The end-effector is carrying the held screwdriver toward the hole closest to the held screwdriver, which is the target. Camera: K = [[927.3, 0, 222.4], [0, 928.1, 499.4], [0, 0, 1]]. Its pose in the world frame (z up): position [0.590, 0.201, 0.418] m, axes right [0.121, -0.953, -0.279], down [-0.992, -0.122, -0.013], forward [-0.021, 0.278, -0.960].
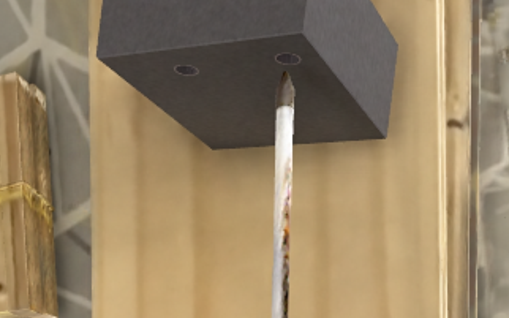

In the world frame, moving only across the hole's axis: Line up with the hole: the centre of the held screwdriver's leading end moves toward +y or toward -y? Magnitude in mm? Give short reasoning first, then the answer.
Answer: Move to the right ≈ 0.2 mm, along [0.00, -0.96, -0.27]
Move away from the viewer ≈ 3.6 mm, along [0.00, 0.27, -0.96]
y: 0.2 × -0.96 + 3.6 × 0.27 = 0.8 mm
Final answer: +y, 0.8 mm
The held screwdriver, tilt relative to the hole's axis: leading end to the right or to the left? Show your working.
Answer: Leading end at (285, 72)
50 mm back along its center line: (286, 227)
If it were straight, that would be at (264, 243)
The difference has a component of 19.2 px to the right
At about 3.49 px/mm, that's 19.2 / 3.49 = 5.5 mm
Its back end leans asin(5.5 / 50) = 6° that way, so its leading end points to the left
Final answer: Left
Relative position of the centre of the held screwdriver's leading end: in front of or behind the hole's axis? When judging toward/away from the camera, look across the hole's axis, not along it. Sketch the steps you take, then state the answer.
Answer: Leading end at (285, 72), hole at (287, 58)
Gap along the axis ≈ 5.7 mm
Pushed straight in, it lands at (287, 53)
Its miss has a component of 5.7 px toward the viewer
Scale that way ≈ 1.57 px/mm
Offset = 5.7 / 1.57 = 3.6 mm
Final answer: In front
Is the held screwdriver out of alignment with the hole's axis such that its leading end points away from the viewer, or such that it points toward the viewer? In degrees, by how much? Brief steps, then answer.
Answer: If it were straight, the held screwdriver would be seen about 66° from end-on
It's seen about 52° from end-on
Its back end leans 66 - 52 = 14° toward the viewer, so its leading end points away from the viewer
Final answer: Away, 14°
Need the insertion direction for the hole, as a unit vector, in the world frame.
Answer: [1.00, 0.00, 0.00]
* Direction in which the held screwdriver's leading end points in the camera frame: [0.01, -0.97, 0.23]
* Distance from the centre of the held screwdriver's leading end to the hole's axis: 3.6 mm
